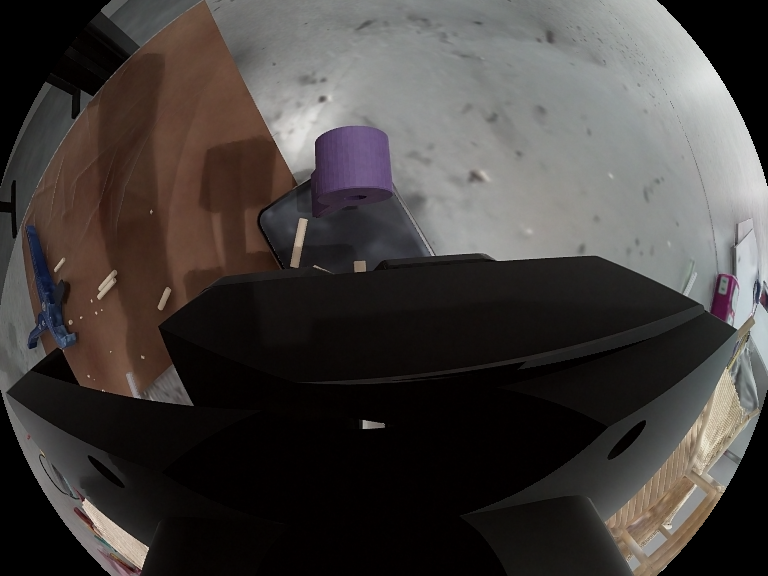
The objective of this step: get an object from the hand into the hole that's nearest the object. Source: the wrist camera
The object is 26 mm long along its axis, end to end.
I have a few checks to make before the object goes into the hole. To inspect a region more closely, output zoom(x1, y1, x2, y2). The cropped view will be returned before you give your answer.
zoom(300, 160, 430, 290)
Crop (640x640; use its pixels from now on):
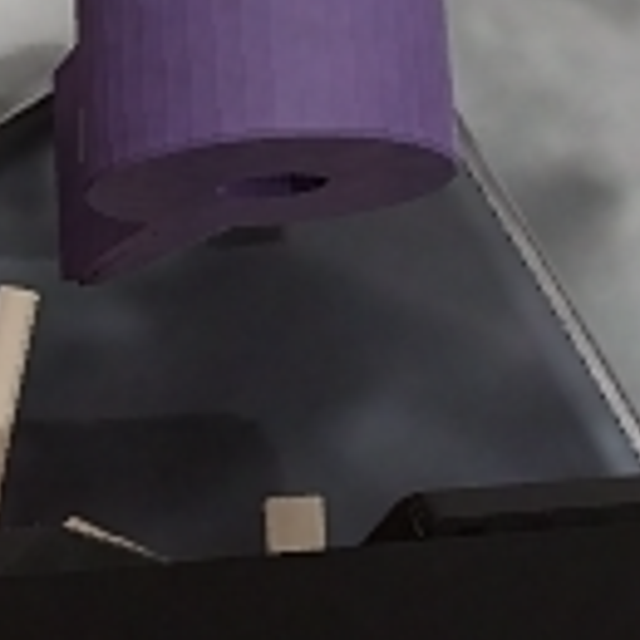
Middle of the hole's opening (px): (272, 186)
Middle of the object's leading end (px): (292, 497)
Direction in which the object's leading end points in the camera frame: [-0.08, -0.99, -0.10]
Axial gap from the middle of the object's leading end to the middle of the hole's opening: 26 mm
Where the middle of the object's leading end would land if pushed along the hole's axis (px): (269, 191)
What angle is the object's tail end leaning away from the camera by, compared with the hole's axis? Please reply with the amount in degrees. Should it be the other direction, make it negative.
0
